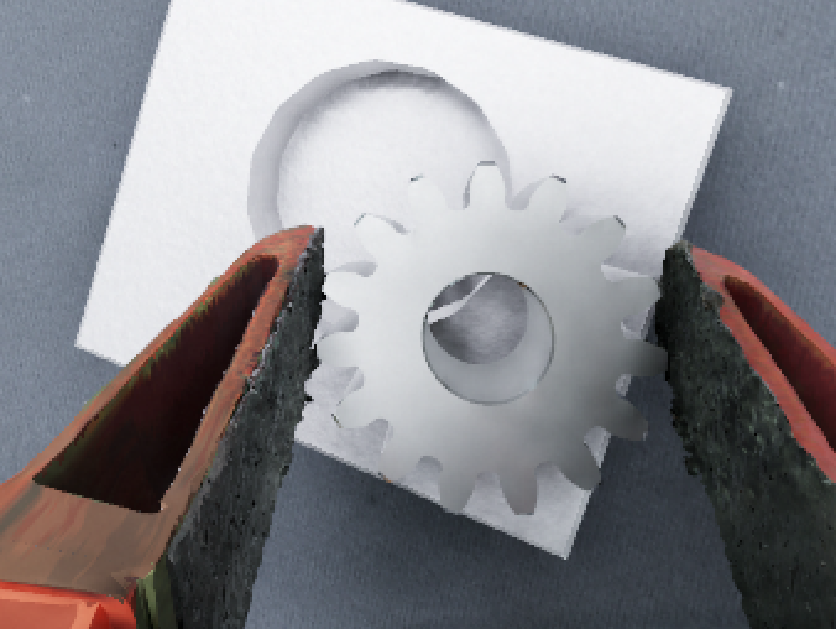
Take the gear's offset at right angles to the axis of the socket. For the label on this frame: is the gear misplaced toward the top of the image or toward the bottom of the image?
Bottom
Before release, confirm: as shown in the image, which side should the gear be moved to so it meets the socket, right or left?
Left
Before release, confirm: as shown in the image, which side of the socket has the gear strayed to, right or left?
Right
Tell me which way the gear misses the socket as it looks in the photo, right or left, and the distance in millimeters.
Right, 17.5 millimeters
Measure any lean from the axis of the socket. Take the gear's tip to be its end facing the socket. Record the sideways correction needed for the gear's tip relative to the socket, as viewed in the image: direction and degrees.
Right, 8°
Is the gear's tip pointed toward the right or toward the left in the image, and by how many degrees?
Toward the left, 8°
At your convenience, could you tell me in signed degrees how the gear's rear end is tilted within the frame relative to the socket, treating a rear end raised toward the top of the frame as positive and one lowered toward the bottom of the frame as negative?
+4°
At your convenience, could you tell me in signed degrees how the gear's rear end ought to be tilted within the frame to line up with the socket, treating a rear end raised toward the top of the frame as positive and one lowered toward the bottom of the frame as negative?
-4°
